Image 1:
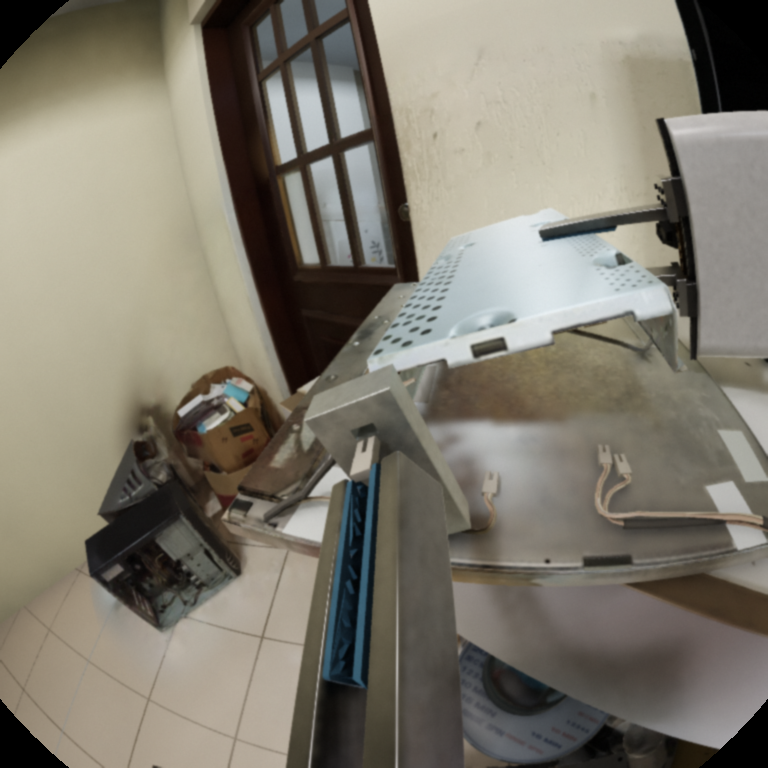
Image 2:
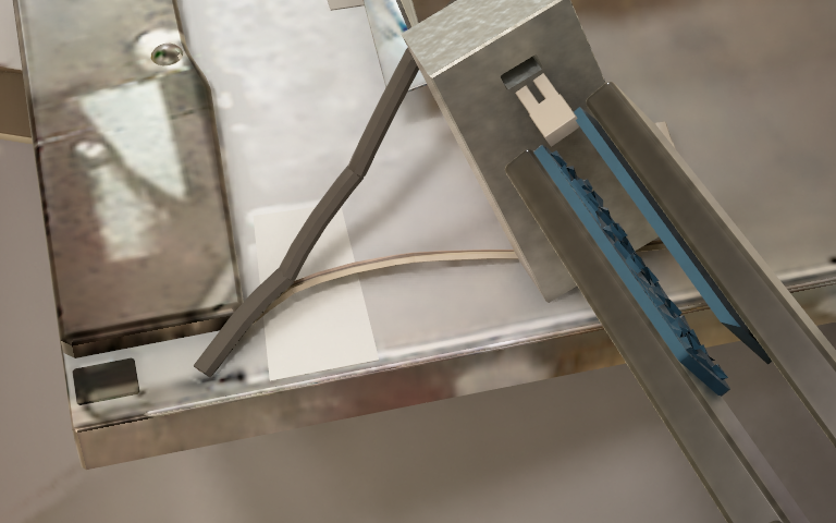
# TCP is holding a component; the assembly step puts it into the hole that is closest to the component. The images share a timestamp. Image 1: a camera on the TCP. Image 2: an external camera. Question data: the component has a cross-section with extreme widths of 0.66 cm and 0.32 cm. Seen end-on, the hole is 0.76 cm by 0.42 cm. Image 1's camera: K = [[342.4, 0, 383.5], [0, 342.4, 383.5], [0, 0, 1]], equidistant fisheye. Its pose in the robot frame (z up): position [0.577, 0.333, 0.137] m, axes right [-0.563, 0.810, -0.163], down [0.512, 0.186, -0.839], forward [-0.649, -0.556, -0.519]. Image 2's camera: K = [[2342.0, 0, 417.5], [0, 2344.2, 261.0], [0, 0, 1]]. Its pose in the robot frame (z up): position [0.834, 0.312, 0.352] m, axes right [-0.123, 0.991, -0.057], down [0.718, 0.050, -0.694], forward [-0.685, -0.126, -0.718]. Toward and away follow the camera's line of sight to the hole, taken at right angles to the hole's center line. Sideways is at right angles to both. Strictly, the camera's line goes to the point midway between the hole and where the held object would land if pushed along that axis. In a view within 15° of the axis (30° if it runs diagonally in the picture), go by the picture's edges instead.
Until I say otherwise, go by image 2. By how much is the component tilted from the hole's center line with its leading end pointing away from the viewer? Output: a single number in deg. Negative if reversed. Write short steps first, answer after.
If it were straight, the component would be seen about 47° from end-on
It's seen about 46° from end-on
Its back end leans 47 - 46 = 1° toward the viewer, so its leading end points away from the viewer
So: +1

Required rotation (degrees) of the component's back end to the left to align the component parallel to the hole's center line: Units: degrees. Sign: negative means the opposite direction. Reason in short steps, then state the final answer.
Leading end at [532, 87]
10 mm back along its center line: [556, 121]
If it were straight, that would be at [556, 121]
The difference has a component of 0.4 px to the left
At about 5.74 px/mm, that's 0.4 / 5.74 = 0.1 mm
Its back end leans asin(0.1 / 10) = 1° that way, so its leading end points to the right
So: -1

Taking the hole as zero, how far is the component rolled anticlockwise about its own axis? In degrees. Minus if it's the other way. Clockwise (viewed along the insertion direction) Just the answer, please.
+6

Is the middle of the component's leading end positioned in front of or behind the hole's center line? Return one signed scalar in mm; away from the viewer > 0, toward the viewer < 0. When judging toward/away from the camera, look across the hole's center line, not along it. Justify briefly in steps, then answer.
Image 2: leading end at [532, 87], hole at [521, 72]
Image 1: leading end at [369, 442], hole at [364, 431]
Let g be the gap along the axis, d the offset away from image 2's camera, and s the offset to the right in image 2
s ≈ 0.0 mm
In image 2 it looks 3.3 mm out along the axis: 0.73 g + 0.69 d = 3.3
In image 1 it looks 1.8 mm across the axis (right is positive): 0.69 d + 0.72 s = 1.8
Solving: g = 2.1 mm, d = 2.6 mm
So: +2.6

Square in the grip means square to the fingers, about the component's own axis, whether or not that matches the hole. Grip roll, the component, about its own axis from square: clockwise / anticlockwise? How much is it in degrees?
clockwise, 8 degrees
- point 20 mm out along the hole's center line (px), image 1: [355, 484]
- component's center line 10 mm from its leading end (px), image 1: [364, 467]
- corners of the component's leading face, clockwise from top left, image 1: [357, 442], [374, 434], [381, 442], [363, 449]
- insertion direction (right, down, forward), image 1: [0.07, -0.54, 0.84]
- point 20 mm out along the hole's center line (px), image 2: [571, 141]
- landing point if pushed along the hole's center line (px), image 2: [527, 80]
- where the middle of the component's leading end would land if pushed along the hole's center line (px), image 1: [369, 437]
